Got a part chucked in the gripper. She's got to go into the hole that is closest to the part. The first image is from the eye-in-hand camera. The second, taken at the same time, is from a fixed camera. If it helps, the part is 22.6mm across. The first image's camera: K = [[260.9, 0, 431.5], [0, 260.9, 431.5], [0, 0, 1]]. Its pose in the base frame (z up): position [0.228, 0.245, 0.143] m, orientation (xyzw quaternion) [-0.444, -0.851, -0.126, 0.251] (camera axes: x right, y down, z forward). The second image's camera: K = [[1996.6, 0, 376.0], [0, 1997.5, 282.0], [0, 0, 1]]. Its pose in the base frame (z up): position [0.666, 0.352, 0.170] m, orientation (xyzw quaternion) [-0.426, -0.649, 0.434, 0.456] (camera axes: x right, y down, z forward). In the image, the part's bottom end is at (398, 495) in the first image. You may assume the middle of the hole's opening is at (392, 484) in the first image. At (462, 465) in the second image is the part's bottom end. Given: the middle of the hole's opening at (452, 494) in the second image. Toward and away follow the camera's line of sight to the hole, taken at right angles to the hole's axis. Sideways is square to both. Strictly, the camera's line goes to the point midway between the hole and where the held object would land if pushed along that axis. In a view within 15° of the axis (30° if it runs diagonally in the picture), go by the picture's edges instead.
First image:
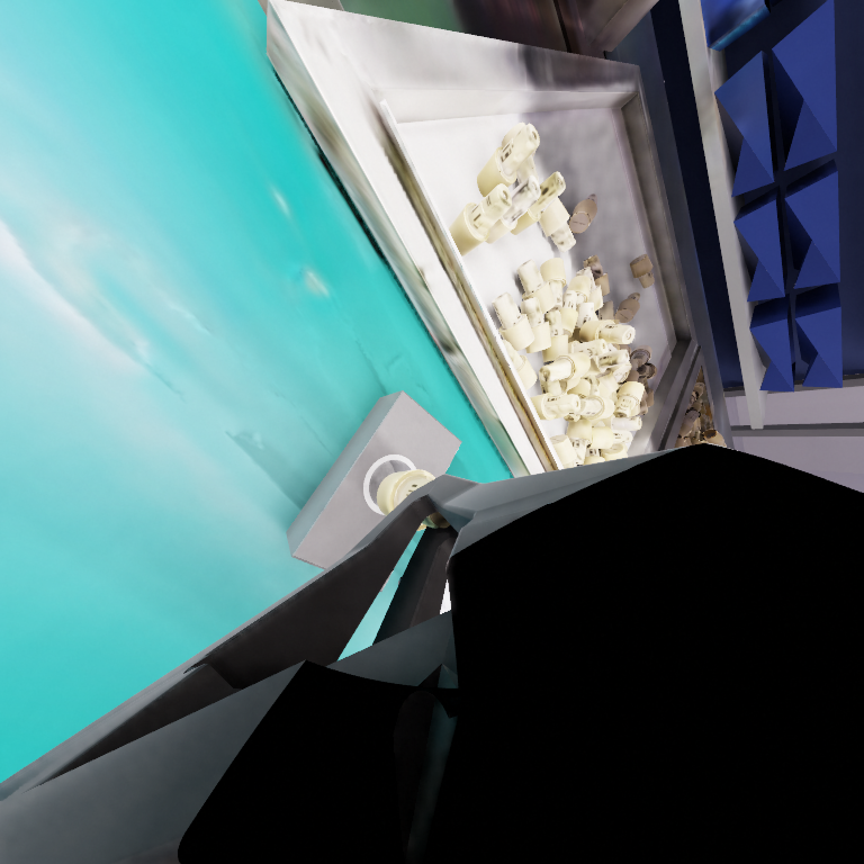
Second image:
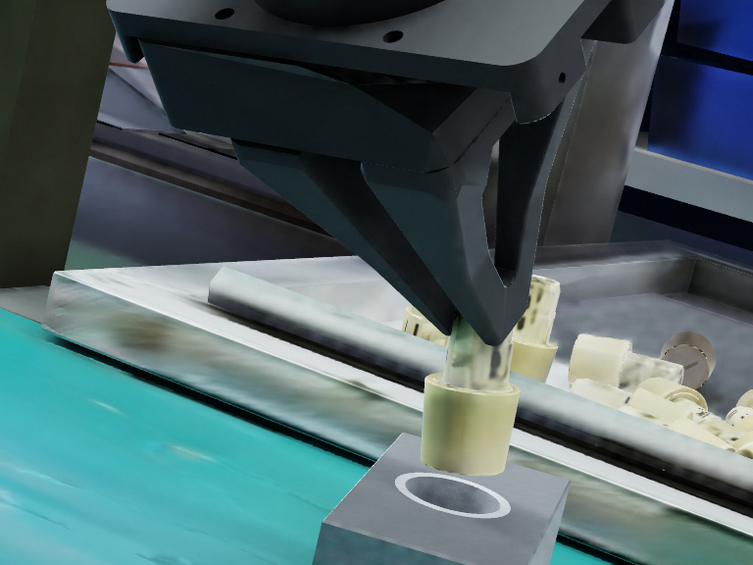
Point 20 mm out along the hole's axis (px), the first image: (413, 492)
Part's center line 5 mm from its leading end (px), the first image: (402, 496)
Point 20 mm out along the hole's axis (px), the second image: (472, 414)
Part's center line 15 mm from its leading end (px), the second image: (470, 402)
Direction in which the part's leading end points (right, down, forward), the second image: [-0.12, 0.98, 0.14]
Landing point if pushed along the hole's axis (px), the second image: (453, 499)
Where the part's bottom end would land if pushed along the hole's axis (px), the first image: (390, 491)

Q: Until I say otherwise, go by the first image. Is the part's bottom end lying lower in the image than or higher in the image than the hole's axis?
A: Lower

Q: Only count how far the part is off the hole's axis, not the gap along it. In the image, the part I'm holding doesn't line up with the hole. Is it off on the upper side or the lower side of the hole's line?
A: lower

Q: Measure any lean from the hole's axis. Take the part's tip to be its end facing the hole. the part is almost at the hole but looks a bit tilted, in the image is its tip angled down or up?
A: its tip is angled down.

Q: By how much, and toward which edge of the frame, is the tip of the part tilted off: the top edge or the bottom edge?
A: 4° toward the bottom edge

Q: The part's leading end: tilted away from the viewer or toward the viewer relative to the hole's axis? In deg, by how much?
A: 6° away

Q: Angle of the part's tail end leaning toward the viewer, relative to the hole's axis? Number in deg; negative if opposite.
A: 6

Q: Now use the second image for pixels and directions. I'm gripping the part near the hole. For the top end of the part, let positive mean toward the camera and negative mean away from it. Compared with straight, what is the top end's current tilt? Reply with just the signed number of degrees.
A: -4

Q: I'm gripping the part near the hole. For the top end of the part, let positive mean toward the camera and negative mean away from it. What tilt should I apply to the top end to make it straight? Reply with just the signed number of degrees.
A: 4
